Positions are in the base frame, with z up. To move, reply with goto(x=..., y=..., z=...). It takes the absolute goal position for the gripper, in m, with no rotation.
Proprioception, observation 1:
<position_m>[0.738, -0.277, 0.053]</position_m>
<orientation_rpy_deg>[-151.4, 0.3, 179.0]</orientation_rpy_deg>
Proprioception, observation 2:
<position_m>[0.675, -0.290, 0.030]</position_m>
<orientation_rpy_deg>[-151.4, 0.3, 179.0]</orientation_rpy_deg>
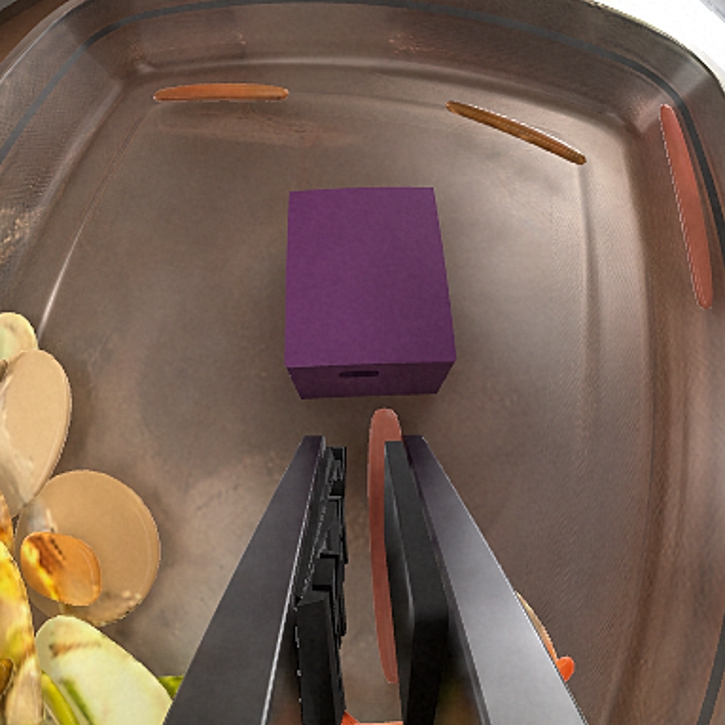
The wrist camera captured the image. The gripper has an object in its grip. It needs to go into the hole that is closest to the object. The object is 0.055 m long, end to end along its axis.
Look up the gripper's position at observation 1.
[0.738, -0.277, 0.053]
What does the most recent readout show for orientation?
[-151.4, 0.3, 179.0]
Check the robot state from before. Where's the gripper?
[0.675, -0.290, 0.030]
